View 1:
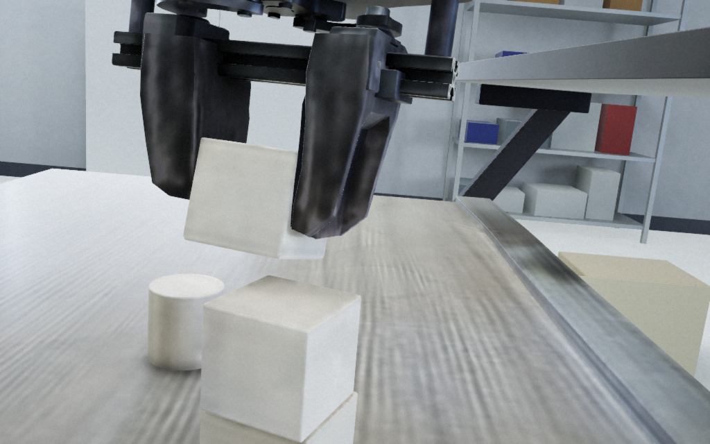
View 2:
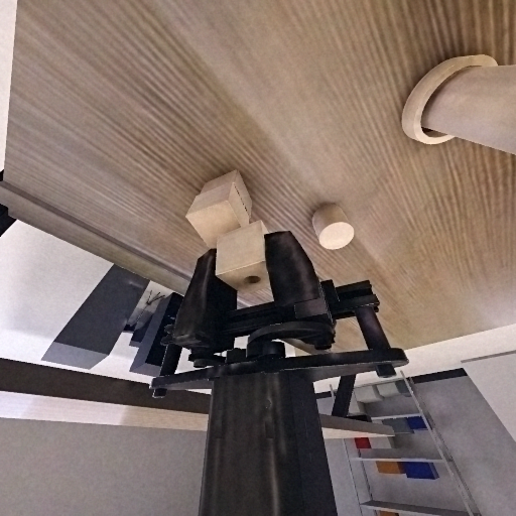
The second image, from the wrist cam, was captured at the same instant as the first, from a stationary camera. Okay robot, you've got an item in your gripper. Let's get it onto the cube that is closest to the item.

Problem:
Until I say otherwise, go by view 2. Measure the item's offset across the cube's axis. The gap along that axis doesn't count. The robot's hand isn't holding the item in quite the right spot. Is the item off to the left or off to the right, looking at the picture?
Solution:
It's off to the right.

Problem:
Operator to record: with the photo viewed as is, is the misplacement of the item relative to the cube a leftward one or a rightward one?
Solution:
Rightward

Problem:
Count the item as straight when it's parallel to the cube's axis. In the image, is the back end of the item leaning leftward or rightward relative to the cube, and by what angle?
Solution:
Rightward, 7.0°

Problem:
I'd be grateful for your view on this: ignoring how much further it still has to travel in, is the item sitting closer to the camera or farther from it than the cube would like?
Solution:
farther

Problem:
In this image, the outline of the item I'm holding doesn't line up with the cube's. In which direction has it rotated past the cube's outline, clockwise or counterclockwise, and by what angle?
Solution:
Counterclockwise, 3.4°.

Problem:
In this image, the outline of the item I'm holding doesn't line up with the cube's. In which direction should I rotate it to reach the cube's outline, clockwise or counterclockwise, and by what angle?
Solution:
Clockwise, 3.4°.

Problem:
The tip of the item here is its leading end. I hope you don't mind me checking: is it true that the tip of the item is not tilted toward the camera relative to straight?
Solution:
No

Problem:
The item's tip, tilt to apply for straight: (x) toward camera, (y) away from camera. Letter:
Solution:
y

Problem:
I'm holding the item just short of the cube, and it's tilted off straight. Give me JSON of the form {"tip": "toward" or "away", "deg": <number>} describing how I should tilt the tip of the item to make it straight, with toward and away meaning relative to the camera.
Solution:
{"tip": "away", "deg": 11.2}
